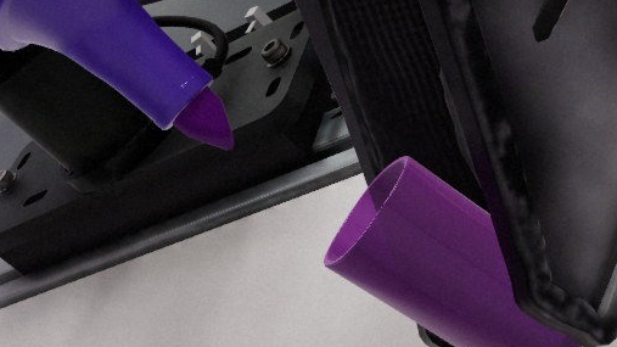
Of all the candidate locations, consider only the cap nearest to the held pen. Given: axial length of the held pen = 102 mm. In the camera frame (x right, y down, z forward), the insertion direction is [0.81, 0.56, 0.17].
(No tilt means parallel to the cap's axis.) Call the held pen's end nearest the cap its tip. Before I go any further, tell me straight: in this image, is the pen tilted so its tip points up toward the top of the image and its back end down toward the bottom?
No
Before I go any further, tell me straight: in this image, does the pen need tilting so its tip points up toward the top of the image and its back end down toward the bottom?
Yes
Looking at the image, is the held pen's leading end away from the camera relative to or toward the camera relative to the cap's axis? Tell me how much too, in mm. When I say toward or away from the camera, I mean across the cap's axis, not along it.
Toward, 14 mm
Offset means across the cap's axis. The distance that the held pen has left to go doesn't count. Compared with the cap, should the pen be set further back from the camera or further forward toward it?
Further back
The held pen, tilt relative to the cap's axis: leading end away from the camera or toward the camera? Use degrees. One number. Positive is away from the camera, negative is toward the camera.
-1
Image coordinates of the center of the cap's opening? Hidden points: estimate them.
[363, 211]
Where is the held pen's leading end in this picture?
[234, 145]
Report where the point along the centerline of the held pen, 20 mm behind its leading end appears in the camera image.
[97, 23]
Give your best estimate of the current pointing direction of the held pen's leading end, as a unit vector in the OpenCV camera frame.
[0.73, 0.67, 0.13]
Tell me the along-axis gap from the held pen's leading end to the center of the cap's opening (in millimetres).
18 mm
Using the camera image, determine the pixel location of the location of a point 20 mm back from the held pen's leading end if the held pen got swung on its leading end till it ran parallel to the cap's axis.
[79, 43]
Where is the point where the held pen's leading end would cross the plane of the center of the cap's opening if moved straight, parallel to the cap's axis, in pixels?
[366, 231]
